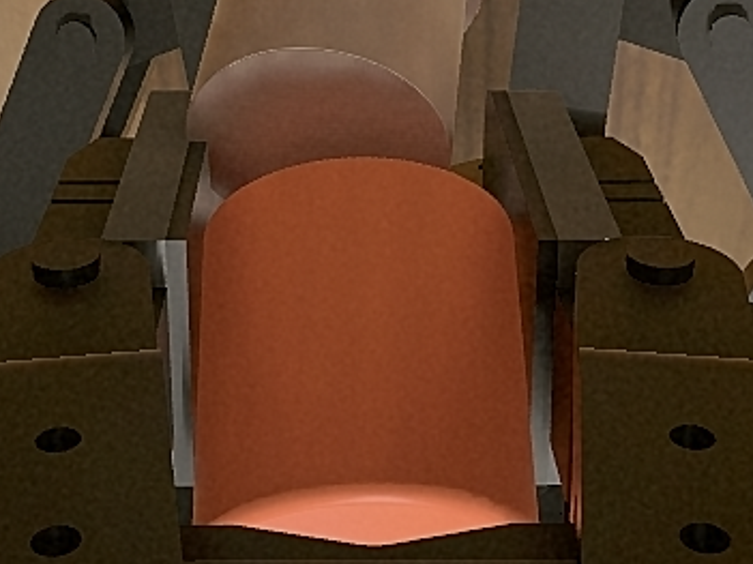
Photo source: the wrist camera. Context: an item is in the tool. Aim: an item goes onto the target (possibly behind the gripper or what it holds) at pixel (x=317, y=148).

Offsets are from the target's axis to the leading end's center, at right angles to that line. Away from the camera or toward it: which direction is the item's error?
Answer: Away from the camera.

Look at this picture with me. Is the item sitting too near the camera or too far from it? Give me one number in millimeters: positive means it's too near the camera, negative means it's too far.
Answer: -4 mm

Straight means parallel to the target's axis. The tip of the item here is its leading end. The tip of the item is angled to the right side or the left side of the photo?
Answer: It is angled to the left side.

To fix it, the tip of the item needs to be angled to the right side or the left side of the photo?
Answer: It needs to be angled to the right side.

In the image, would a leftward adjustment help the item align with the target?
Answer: Yes

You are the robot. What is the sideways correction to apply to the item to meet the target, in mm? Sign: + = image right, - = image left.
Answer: -5 mm

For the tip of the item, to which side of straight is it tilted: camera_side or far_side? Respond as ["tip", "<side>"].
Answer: ["tip", "camera_side"]

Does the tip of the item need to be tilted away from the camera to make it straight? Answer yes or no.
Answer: yes

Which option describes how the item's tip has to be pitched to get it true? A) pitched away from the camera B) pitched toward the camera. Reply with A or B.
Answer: A
